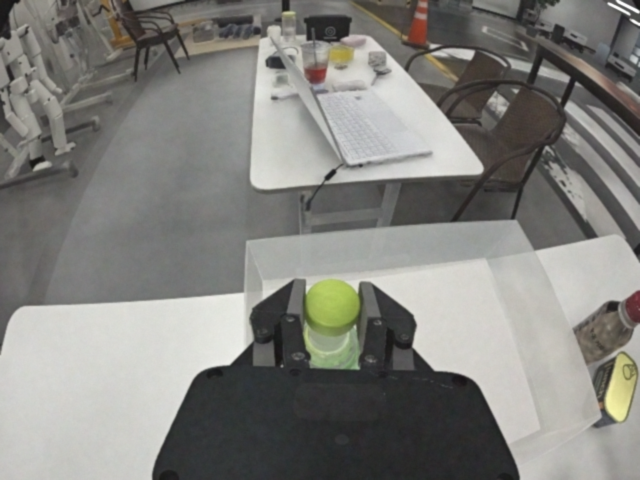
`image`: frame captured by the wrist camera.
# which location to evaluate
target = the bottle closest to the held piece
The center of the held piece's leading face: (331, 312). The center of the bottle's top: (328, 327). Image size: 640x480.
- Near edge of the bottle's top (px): (325, 346)
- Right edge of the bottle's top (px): (348, 330)
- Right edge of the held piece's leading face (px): (358, 314)
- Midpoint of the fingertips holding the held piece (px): (331, 301)
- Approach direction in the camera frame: [-0.02, 0.62, 0.78]
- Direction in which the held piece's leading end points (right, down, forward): [-0.02, 0.63, 0.78]
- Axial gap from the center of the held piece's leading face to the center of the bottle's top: 30.2 mm
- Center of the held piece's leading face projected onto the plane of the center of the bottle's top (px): (328, 331)
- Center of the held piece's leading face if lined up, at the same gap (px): (330, 307)
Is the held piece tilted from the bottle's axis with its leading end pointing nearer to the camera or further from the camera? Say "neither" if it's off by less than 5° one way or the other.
neither
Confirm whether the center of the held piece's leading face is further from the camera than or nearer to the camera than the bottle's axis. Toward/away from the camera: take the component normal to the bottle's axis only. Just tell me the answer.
Nearer
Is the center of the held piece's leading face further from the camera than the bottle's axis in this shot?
No
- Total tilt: 1°
